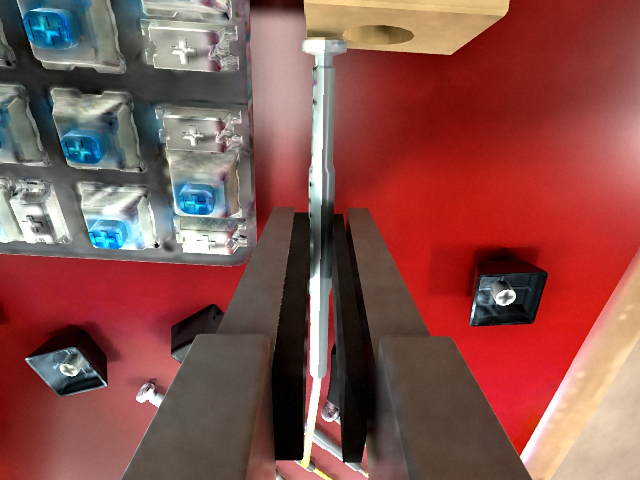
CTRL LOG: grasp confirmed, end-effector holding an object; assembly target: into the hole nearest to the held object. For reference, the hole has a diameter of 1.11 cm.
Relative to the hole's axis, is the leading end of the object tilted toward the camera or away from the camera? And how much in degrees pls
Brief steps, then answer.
If it were straight, the object would be seen about 76° from end-on
It's seen about 88° from end-on
Its rear end leans 88 - 76 = 12° away from the camera, so its leading end points toward the camera
So: toward, 12°
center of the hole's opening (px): (378, 35)
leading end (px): (324, 37)
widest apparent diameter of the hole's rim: 71 px
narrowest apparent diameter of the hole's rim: 20 px
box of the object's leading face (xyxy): [302, 36, 346, 38]
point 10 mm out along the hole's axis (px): (373, 102)
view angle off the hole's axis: 75°

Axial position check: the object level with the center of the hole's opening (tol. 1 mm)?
yes
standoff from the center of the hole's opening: 0.7 mm
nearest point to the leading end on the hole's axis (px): (377, 40)
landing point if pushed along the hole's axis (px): (324, 32)
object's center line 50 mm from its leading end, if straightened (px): (308, 335)
